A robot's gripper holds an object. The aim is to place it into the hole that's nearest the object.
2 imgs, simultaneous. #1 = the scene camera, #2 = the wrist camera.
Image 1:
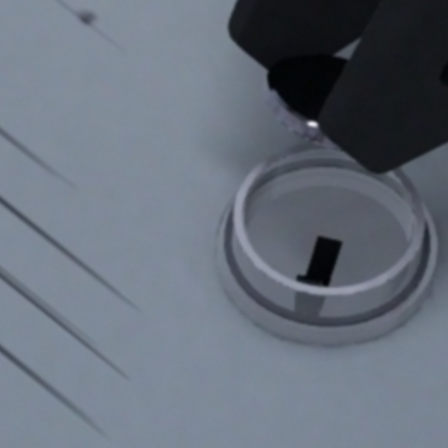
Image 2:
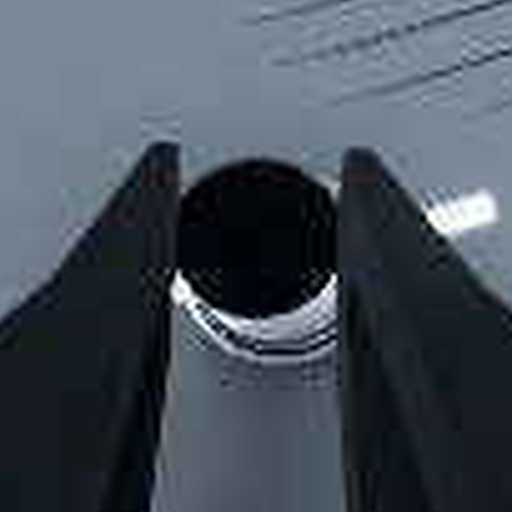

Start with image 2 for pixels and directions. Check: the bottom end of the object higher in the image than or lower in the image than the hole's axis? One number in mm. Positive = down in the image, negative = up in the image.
0
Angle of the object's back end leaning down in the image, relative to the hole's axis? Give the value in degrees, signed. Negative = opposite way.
23.6
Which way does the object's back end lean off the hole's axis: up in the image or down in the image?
Down
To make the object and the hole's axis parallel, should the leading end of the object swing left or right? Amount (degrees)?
Right, 8.3°
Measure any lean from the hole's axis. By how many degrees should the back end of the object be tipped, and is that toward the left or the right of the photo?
8.3°, toward the left.
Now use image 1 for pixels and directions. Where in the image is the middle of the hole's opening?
(329, 217)
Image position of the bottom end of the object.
(335, 115)
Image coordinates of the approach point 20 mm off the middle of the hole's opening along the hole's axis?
(336, 124)
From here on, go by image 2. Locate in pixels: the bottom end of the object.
(256, 235)
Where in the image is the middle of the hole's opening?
(276, 260)
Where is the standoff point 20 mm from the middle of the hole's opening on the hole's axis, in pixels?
(257, 238)
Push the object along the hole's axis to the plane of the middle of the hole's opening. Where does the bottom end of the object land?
(278, 259)
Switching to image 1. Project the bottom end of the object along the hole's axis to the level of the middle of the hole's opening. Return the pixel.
(327, 216)
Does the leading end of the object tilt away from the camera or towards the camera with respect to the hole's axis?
Towards
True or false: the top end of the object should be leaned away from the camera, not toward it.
False
